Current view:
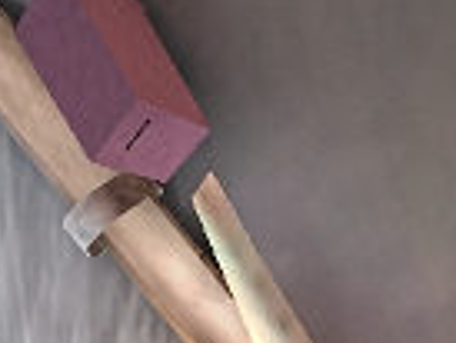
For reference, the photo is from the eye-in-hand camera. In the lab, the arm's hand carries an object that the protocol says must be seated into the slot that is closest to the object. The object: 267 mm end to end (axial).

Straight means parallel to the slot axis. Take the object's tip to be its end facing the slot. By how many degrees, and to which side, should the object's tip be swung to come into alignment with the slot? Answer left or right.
3 degrees, left
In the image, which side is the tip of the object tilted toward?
Right
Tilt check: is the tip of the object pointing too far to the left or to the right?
right
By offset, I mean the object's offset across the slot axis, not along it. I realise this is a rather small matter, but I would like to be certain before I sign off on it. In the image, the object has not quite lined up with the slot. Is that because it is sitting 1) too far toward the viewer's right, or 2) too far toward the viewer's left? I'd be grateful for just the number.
1
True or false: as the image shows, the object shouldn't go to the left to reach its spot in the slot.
False
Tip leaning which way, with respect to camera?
Away from the camera.
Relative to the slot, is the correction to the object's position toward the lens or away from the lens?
Toward the lens
